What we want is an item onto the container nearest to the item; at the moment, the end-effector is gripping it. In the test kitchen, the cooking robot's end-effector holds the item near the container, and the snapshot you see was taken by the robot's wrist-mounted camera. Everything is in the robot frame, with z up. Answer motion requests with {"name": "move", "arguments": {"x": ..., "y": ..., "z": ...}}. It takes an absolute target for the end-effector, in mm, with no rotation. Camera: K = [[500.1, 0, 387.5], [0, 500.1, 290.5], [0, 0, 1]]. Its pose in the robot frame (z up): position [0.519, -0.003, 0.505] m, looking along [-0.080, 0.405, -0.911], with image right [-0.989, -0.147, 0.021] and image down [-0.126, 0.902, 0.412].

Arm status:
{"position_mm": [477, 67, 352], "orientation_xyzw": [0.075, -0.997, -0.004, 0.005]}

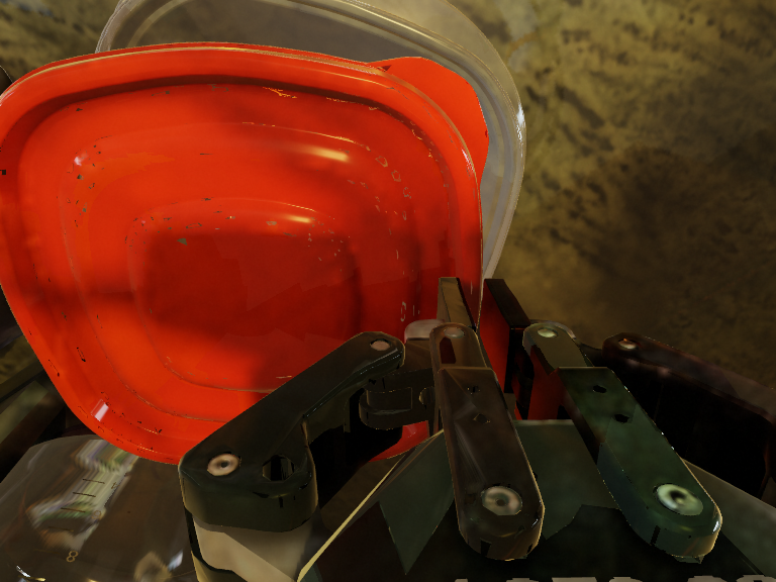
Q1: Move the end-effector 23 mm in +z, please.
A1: {"name": "move", "arguments": {"x": 477, "y": 67, "z": 375}}
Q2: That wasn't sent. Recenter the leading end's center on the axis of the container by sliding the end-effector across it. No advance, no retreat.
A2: {"name": "move", "arguments": {"x": 469, "y": 48, "z": 352}}
